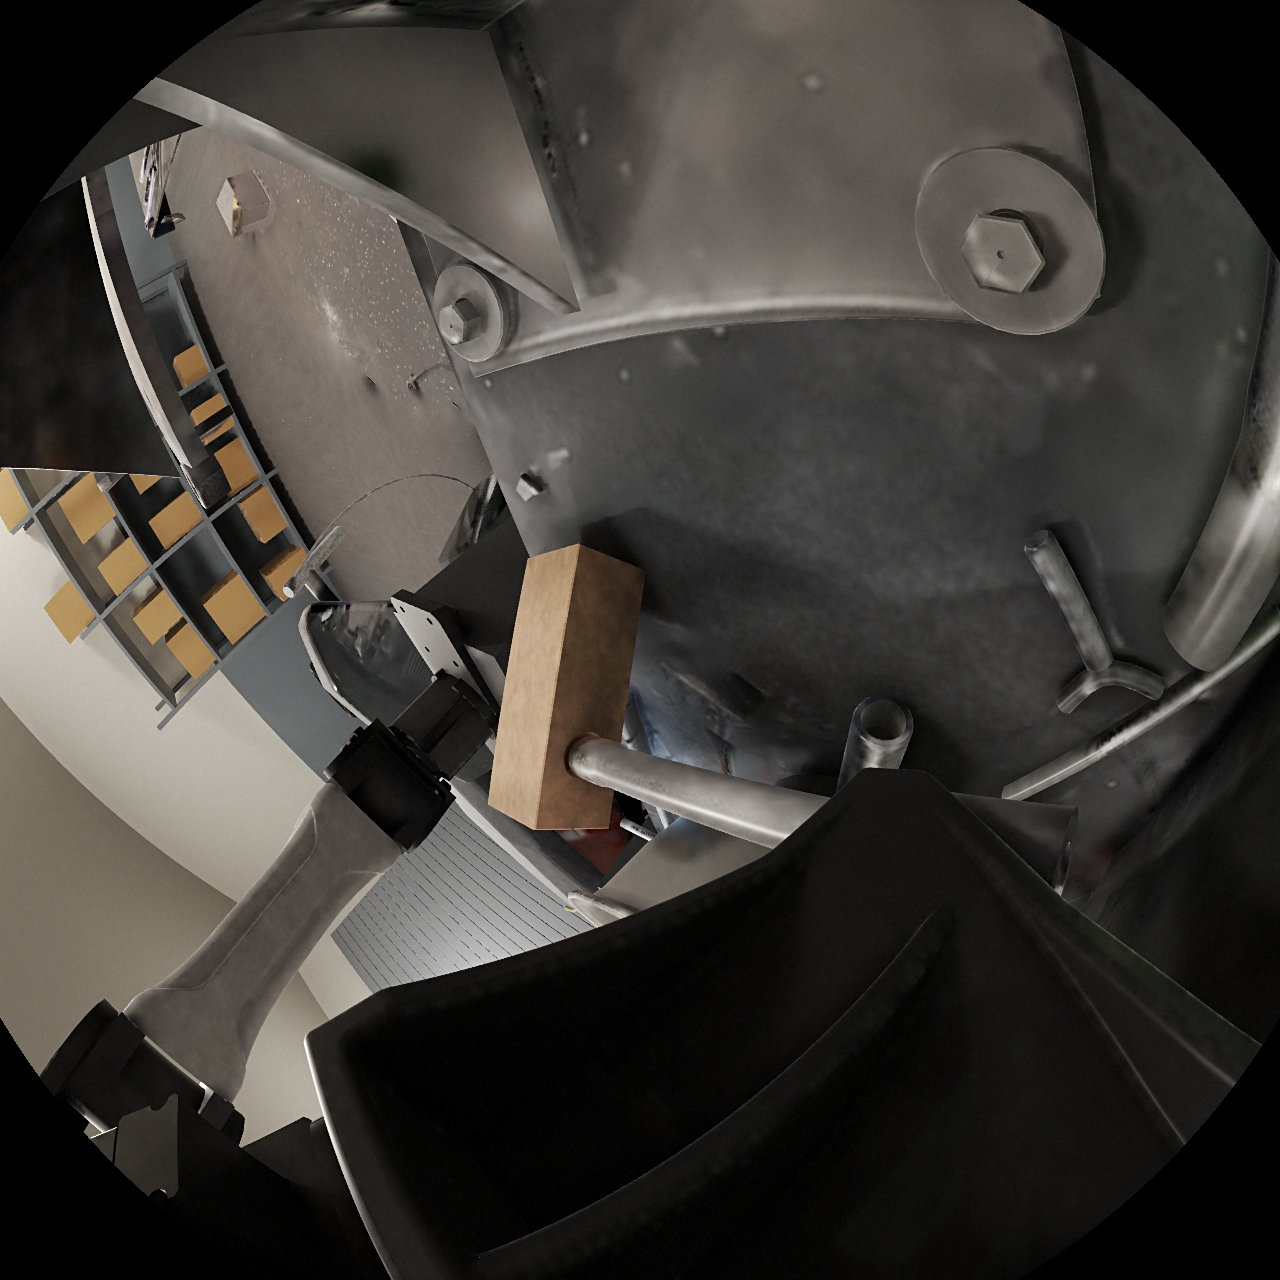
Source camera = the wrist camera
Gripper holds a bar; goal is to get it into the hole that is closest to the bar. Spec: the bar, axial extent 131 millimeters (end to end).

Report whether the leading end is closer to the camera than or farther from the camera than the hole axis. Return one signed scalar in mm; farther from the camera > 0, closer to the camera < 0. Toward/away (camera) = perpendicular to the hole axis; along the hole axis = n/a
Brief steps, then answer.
Leading end at (588, 756), hole at (584, 755)
Gap along the axis ≈ 2.1 mm
Pushed straight in, it lands at (584, 755)
Its miss has a component of 0.0 px closer to the camera
Scale that way ≈ 2.52 px/mm
Offset = 0.0 / 2.52 = 0.0 mm
=> 0.0
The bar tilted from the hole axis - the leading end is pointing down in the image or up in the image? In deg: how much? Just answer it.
up, 2 degrees
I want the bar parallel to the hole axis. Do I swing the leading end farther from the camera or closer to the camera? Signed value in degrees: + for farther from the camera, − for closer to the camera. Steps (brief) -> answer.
If it were straight, the bar would be seen about 38° from end-on
It's seen about 29° from end-on
Its tail end leans 38 - 29 = 9° closer to the camera, so its leading end points farther from the camera
=> -9
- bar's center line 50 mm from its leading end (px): (688, 788)
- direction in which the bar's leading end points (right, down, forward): [-0.54, 0.04, 0.84]
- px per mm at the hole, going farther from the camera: 2.5
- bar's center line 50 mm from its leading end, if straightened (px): (713, 786)
